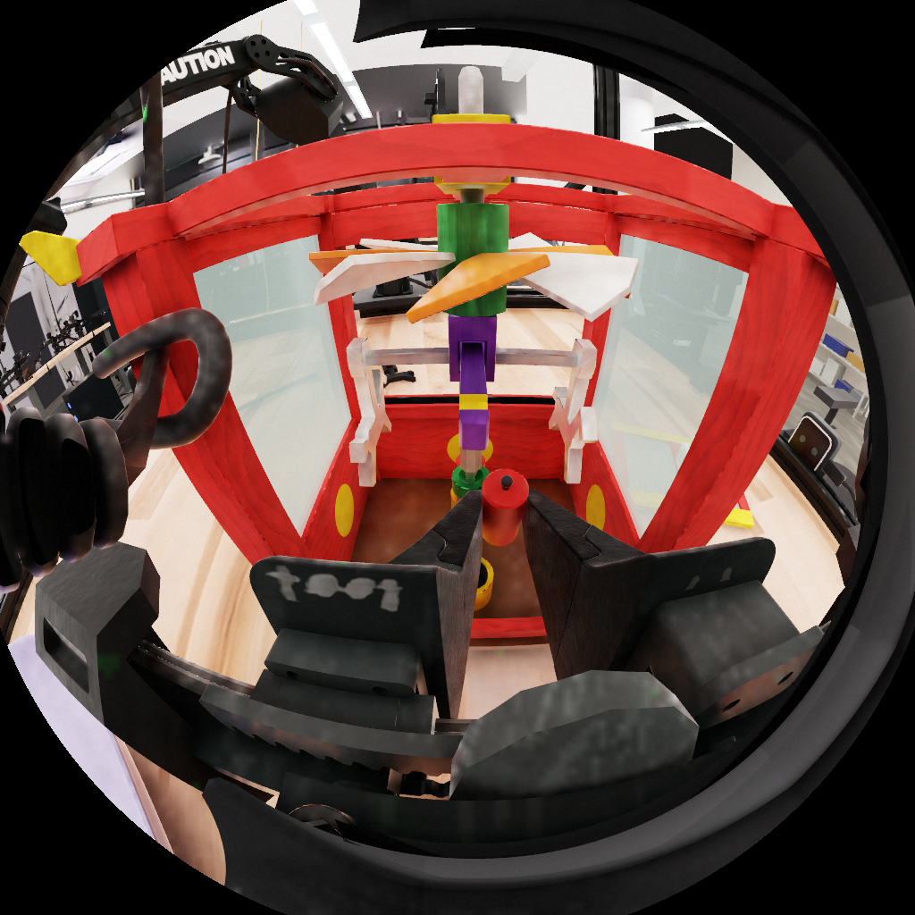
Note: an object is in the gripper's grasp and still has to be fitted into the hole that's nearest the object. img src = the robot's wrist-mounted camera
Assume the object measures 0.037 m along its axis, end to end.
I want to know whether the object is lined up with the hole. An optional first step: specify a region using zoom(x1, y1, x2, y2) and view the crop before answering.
zoom(380, 450, 610, 680)
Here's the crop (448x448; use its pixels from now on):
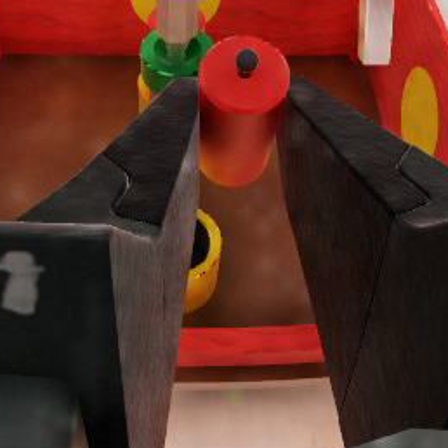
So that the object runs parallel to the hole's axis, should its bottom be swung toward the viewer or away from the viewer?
Toward
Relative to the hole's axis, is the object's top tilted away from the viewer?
No
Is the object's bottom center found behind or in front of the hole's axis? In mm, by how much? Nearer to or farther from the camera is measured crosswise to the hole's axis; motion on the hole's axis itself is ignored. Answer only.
Behind, 6 mm
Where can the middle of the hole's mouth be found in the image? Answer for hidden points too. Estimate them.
(175,240)
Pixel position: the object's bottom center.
(231,154)
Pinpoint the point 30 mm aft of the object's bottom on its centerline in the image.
(244,78)
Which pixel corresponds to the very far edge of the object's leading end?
(233,121)
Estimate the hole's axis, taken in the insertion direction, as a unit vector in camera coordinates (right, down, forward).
[0.02, 0.76, 0.65]
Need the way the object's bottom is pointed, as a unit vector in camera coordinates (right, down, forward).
[0.04, 0.57, 0.82]
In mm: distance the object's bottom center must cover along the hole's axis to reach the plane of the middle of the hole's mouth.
24 mm
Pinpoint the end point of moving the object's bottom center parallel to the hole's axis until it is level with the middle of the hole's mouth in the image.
(223,219)
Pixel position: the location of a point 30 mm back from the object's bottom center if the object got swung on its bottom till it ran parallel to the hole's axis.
(244,41)
